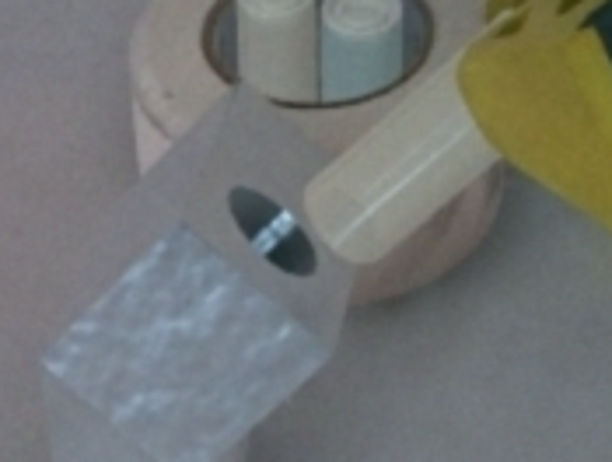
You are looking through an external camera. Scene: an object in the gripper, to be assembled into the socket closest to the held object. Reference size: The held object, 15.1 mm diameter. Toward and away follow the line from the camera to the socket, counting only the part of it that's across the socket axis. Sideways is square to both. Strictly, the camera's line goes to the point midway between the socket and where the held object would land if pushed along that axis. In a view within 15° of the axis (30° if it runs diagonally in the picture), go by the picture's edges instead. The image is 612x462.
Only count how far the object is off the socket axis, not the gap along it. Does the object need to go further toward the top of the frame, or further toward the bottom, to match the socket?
Further toward the top

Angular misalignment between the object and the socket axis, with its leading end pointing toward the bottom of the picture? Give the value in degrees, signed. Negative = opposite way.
-2

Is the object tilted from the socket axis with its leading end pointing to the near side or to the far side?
Far side

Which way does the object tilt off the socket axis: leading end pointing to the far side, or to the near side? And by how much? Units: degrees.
Far side, 11 degrees

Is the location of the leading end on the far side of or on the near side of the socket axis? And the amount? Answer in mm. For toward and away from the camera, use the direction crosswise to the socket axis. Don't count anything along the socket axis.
Far side, 3.4 mm
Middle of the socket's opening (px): x=273, y=231
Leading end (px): x=344, y=221
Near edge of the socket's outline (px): x=254, y=248
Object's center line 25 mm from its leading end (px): x=460, y=121
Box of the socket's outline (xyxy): [228, 186, 317, 276]
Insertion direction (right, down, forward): [-0.57, 0.61, 0.55]
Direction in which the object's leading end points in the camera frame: [-0.49, 0.52, 0.70]
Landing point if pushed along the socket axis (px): x=308, y=254
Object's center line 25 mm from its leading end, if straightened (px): x=467, y=107
